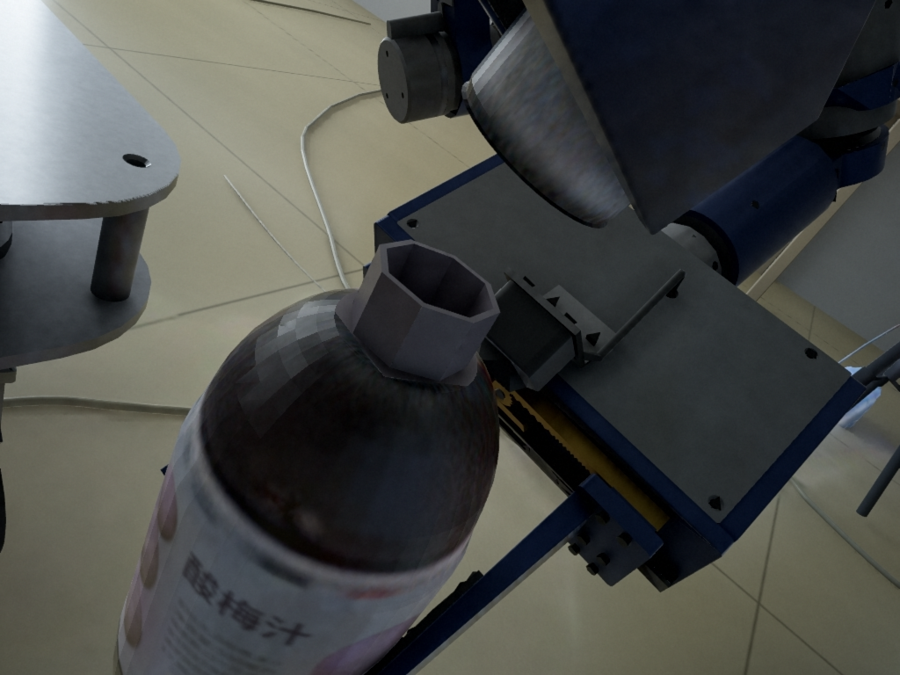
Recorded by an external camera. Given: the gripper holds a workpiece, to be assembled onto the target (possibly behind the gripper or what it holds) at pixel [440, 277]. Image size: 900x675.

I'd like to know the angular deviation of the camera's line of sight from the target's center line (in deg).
64
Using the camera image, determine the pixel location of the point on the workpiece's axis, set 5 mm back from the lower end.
(560, 129)
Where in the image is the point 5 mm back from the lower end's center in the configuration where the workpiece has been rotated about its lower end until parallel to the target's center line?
(555, 124)
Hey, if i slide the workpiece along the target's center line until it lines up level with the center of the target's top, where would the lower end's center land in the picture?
(454, 299)
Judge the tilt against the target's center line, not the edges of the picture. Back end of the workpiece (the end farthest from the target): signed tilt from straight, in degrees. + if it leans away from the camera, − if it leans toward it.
-4°
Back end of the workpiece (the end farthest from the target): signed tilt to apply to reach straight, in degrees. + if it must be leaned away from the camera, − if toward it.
4°
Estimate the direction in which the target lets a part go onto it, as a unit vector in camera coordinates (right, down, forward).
[-0.44, 0.74, 0.51]
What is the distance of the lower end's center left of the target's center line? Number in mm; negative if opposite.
-4.4
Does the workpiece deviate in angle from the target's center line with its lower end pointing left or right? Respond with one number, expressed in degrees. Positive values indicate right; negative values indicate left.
-14
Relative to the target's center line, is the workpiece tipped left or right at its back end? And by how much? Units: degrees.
14° right
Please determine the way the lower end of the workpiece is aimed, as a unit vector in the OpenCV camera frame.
[-0.62, 0.58, 0.54]
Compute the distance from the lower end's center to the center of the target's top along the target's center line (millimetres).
30.6
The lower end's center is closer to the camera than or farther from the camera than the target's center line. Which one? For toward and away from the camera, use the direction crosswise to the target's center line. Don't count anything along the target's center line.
closer
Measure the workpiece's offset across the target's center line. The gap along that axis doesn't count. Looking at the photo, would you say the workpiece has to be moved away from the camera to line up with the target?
Yes
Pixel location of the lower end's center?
(538, 153)
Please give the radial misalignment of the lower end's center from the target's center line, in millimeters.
6.8
